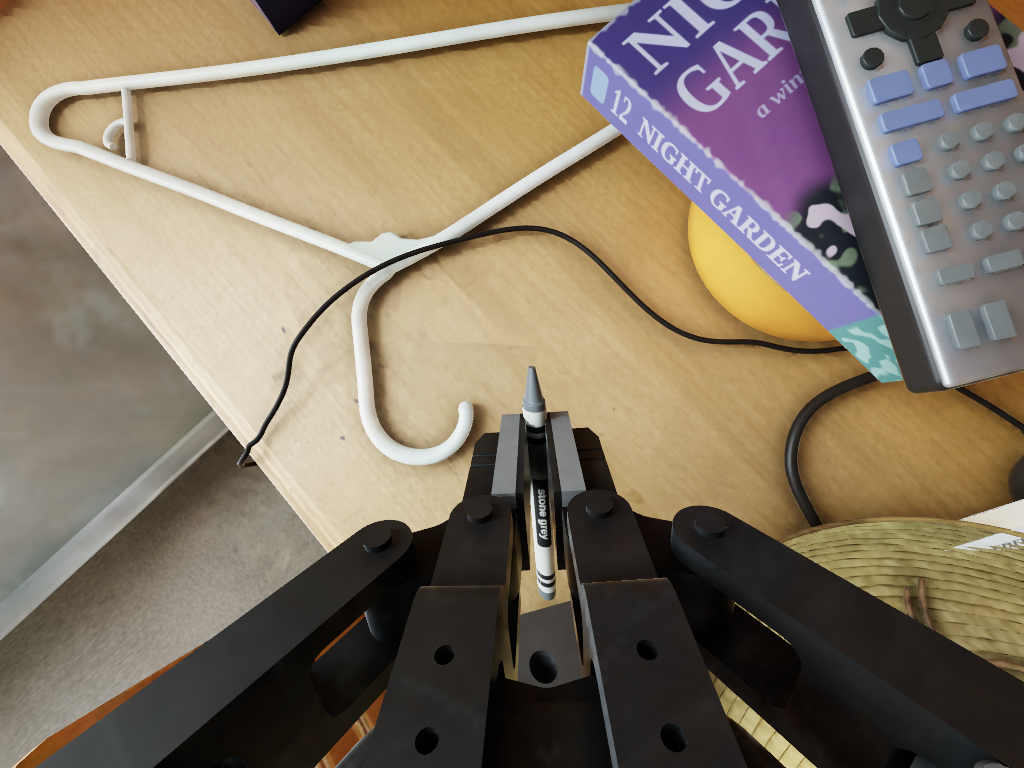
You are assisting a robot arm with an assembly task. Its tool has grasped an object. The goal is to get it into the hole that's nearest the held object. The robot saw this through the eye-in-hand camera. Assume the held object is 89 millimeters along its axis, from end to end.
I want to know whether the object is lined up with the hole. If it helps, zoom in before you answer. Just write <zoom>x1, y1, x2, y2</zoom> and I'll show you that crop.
<zoom>420, 548, 640, 768</zoom>
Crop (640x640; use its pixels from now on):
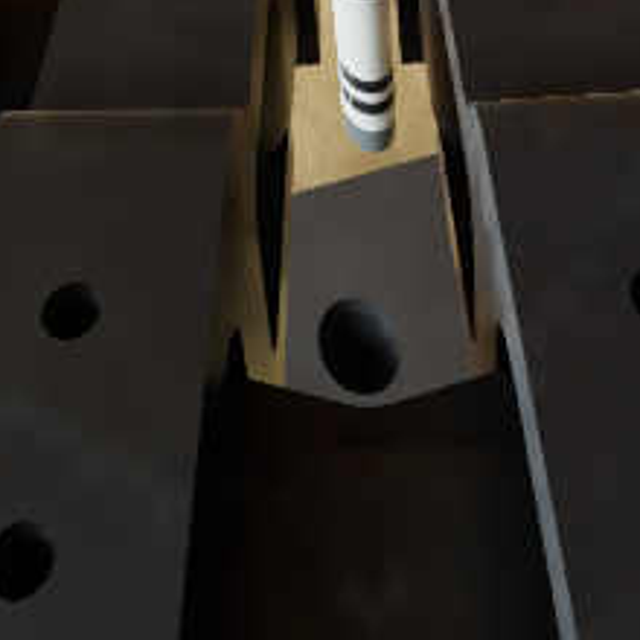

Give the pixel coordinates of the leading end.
(370, 128)

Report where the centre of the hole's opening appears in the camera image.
(358, 344)

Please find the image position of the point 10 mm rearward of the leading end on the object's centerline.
(366, 73)

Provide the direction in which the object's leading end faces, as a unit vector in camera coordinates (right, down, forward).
[0.09, 0.88, 0.47]

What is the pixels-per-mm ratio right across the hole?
8.2

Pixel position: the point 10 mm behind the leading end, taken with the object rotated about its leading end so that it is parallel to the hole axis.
(365, 65)

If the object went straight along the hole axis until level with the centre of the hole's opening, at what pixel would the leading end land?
(381, 272)

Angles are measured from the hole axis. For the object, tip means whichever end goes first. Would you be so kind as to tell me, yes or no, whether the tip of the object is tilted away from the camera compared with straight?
Yes

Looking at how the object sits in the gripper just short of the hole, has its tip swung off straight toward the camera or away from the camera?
Its tip has swung 6° away from the camera.

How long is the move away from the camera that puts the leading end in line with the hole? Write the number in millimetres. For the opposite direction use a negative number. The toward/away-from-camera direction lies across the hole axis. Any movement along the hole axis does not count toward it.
-9.3
